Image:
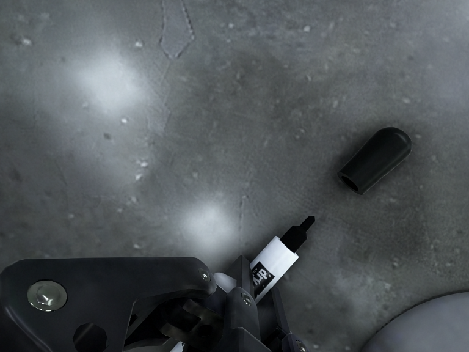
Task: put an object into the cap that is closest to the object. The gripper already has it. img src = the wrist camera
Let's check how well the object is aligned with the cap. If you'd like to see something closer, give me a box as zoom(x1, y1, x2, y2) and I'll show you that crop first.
zoom(250, 150, 390, 290)
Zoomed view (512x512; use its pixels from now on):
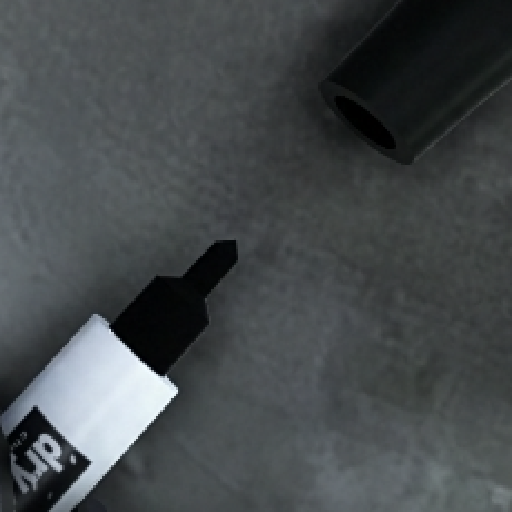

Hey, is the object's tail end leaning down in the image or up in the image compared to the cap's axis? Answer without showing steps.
Down

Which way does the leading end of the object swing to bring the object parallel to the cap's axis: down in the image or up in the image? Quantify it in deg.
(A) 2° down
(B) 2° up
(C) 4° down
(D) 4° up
C

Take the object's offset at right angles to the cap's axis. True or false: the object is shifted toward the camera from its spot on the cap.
True

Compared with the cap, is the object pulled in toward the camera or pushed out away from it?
Pulled in
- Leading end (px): (236, 240)
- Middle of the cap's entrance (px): (364, 122)
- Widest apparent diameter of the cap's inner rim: 79 px
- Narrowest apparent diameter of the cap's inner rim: 21 px
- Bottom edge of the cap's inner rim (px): (394, 149)
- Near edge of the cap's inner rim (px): (372, 114)
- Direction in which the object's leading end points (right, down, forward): [0.67, -0.74, -0.01]
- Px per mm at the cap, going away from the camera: 2.0
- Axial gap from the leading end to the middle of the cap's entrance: 24.7 mm
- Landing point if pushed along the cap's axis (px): (366, 117)
